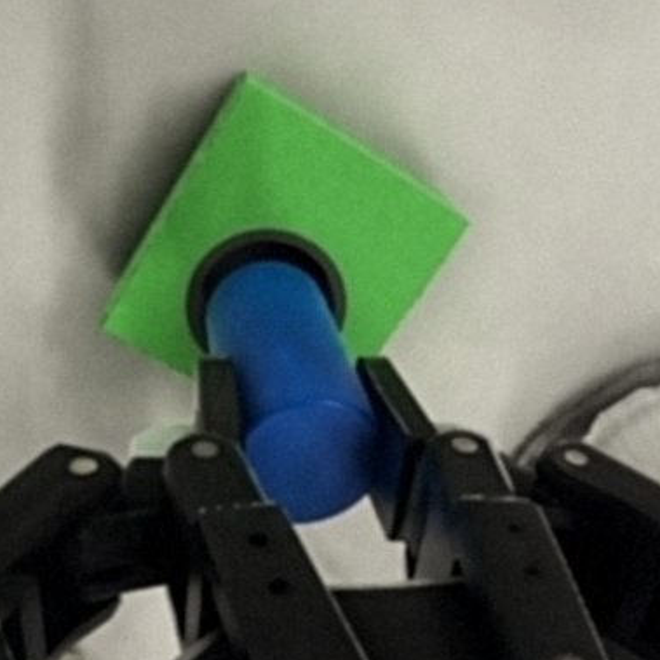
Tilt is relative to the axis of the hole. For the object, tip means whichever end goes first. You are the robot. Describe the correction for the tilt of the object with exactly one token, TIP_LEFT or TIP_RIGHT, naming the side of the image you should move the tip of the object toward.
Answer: TIP_RIGHT

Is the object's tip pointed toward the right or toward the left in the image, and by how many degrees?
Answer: Toward the left, 6°

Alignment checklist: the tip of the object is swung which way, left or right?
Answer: left

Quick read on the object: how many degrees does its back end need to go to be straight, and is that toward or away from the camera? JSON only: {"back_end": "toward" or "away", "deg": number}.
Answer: {"back_end": "toward", "deg": 6}

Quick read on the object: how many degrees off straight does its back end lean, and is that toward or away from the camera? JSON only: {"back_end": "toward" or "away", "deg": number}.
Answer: {"back_end": "away", "deg": 6}
